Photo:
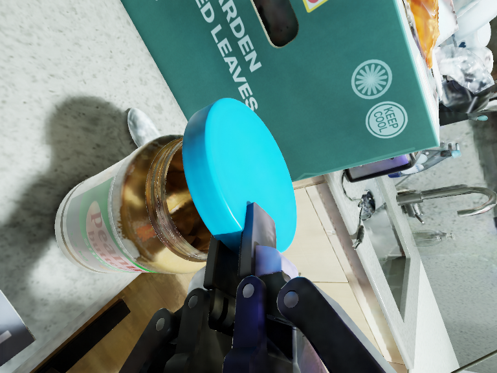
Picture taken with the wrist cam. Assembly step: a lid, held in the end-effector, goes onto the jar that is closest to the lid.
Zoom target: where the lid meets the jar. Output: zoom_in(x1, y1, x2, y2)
zoom_in(60, 70, 310, 320)
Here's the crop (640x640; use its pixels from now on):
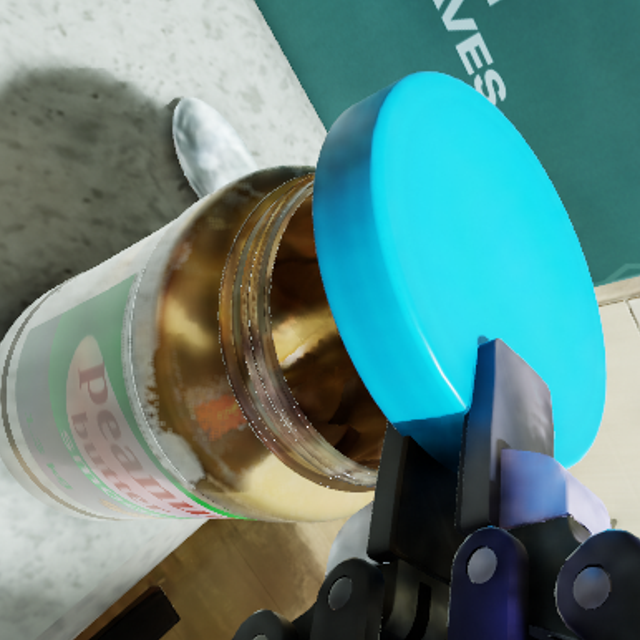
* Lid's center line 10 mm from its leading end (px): x=492, y=270
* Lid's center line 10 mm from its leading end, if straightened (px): x=489, y=275
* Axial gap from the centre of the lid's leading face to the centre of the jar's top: 29 mm
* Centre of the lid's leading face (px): x=457, y=284
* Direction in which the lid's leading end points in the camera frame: [-0.82, 0.32, 0.47]
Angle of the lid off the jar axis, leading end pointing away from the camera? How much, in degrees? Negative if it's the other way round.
-11
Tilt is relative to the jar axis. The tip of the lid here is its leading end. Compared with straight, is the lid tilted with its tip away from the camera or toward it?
It's tilted with its tip toward the camera.
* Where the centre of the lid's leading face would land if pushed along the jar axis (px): x=378, y=307
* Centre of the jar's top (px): x=400, y=315
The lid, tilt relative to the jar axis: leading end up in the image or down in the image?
Down
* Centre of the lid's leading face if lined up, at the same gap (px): x=478, y=293
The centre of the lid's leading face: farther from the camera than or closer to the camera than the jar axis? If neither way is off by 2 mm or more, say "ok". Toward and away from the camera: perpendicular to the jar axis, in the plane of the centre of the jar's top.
Closer
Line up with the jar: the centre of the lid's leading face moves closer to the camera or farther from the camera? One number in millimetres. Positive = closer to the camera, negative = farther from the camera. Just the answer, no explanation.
-7
